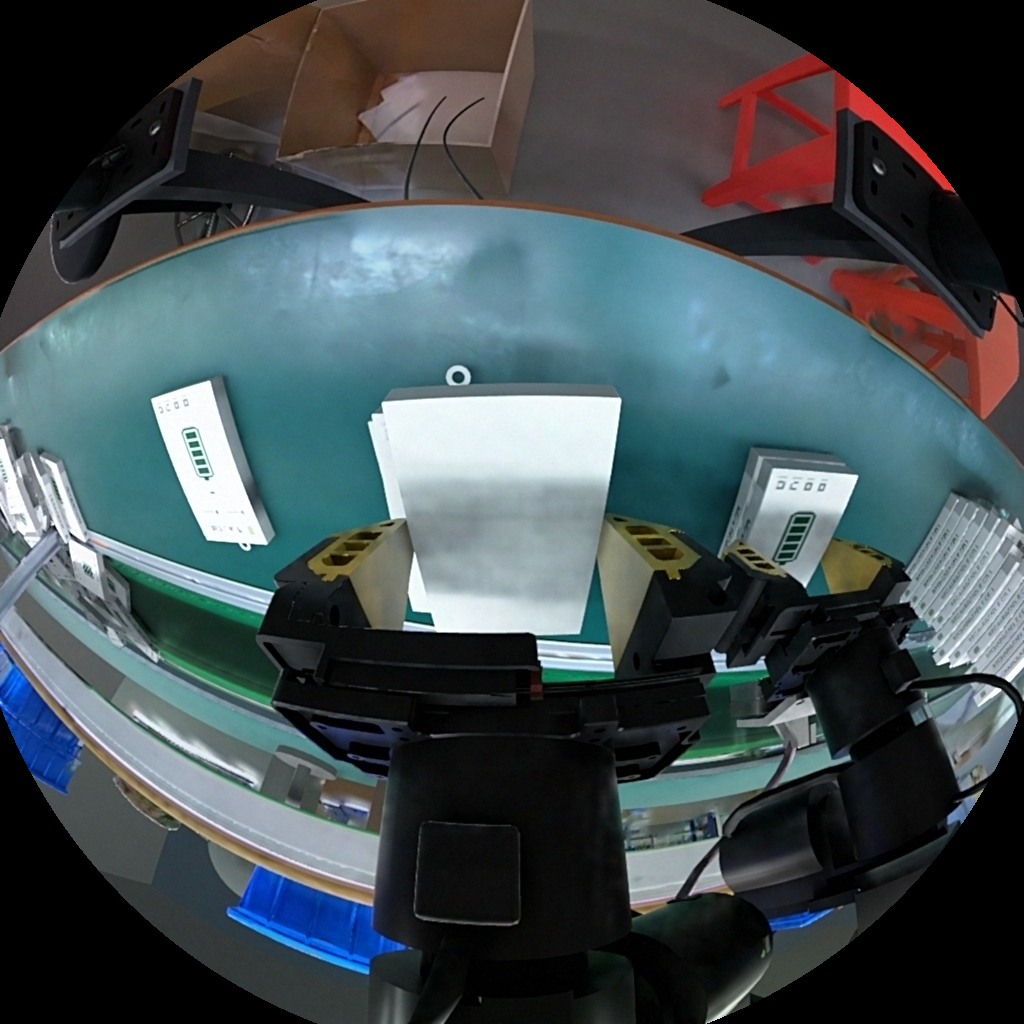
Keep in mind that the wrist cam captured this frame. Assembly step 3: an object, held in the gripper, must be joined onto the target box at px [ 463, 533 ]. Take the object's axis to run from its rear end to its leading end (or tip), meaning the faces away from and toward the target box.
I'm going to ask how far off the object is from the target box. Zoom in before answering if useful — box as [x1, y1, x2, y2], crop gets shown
[230, 180, 730, 680]
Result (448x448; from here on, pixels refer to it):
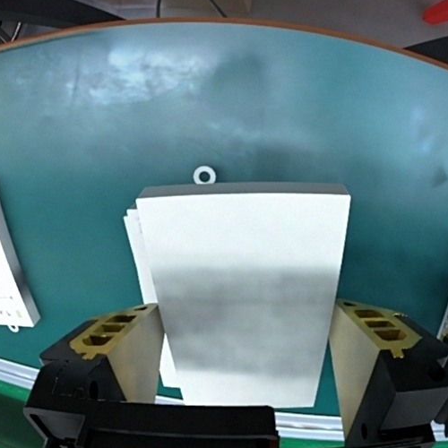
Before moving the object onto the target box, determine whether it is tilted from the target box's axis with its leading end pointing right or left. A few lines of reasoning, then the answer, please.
Leading end at (246, 312)
10 mm back along its center line: (246, 326)
If it were straight, that would be at (245, 324)
The difference has a component of 1.6 px right
At about 2.14 px/mm, that's 1.6 / 2.14 = 0.7 mm
Its rear end leans asin(0.7 / 10) = 4° that way, so its leading end points left
=> Left
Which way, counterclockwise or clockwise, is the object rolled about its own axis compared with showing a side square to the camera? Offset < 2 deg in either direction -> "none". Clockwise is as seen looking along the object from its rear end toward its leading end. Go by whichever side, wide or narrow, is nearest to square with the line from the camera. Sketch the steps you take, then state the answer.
Across its leading end, its midline runs from (169, 312) to (325, 311)
Square to the camera, that would run from (168, 309) to (325, 314)
So it's rolled about 3° counterclockwise
=> Counterclockwise
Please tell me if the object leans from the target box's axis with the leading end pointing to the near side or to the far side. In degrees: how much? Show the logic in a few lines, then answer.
If it were straight, the object would be seen about 37° from end-on
It's seen about 41° from end-on
Its rear end leans 41 - 37 = 4° to the far side, so its leading end points to the near side
=> Near side, 4 deg
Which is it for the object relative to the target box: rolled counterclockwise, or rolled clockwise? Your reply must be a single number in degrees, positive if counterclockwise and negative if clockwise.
1
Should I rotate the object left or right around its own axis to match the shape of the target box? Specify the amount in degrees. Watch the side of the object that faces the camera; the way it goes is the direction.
Right, 1 deg
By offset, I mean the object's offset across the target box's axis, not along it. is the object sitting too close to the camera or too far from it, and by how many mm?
too close to the camera, 24.7 mm
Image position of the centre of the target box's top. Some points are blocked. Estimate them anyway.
(208, 316)
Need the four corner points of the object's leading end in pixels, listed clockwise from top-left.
(145, 186), (342, 183), (311, 389), (188, 390)
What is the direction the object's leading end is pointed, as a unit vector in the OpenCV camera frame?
[0.00, -0.62, 0.78]
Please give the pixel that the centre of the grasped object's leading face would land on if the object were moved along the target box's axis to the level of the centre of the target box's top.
(249, 288)
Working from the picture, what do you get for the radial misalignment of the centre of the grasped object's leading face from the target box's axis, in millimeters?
31.4 mm
